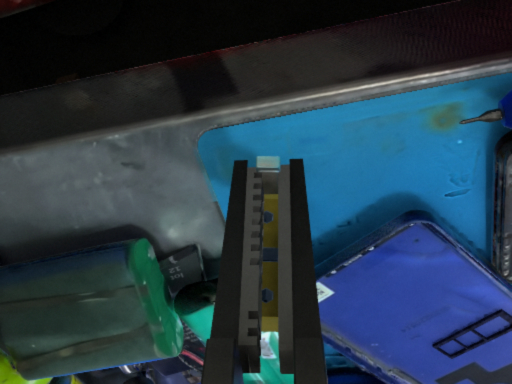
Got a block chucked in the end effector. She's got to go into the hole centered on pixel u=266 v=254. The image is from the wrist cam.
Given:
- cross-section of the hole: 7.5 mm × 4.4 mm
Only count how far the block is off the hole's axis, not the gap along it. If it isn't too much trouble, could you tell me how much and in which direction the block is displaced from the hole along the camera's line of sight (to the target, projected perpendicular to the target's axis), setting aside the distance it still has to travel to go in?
8.4 mm away from the camera
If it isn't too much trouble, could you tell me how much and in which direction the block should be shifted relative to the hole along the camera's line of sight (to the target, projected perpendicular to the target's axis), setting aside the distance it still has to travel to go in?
8.4 mm toward the camera
